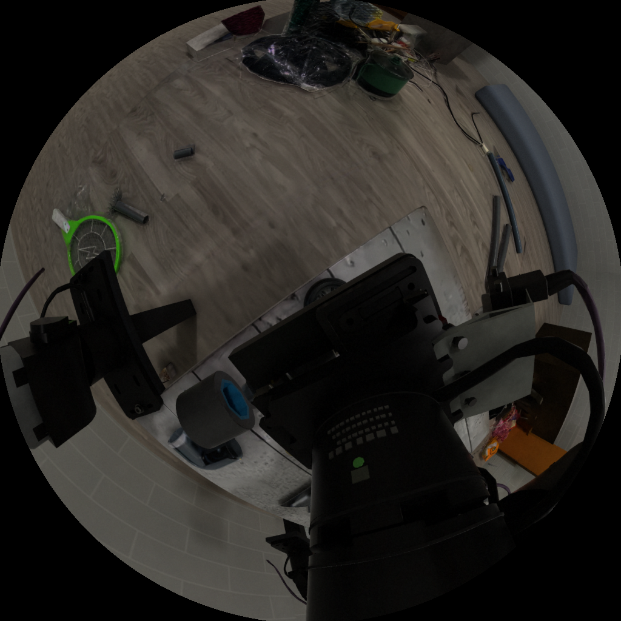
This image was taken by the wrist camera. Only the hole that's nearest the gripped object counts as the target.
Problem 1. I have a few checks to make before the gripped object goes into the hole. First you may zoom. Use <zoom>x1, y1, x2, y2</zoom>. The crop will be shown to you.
<zoom>210, 340, 310, 440</zoom>
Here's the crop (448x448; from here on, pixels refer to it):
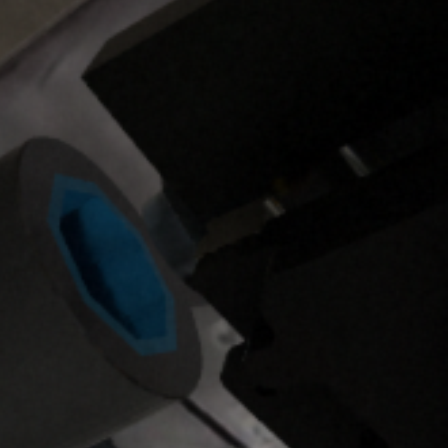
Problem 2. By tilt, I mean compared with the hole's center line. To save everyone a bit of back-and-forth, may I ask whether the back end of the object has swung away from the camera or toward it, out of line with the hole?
Away
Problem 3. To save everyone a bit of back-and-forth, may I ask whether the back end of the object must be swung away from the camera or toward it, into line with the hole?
Toward
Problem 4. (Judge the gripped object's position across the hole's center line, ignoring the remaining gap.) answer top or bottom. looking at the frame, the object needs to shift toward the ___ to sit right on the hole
top
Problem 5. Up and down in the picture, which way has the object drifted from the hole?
Down
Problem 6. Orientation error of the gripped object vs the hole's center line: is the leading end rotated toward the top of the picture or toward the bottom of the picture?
down
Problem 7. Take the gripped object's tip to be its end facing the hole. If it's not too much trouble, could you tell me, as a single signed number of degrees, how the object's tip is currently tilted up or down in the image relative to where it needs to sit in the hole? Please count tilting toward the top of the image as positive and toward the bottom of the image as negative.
-5°
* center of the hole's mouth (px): (115, 264)
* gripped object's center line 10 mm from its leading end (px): (220, 219)
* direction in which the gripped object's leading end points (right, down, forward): [-0.79, 0.58, -0.17]
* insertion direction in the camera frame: [-0.84, 0.53, -0.12]
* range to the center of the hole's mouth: 18.6 cm
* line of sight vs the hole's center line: 68 degrees
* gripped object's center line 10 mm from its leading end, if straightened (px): (222, 223)
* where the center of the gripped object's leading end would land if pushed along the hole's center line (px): (125, 279)
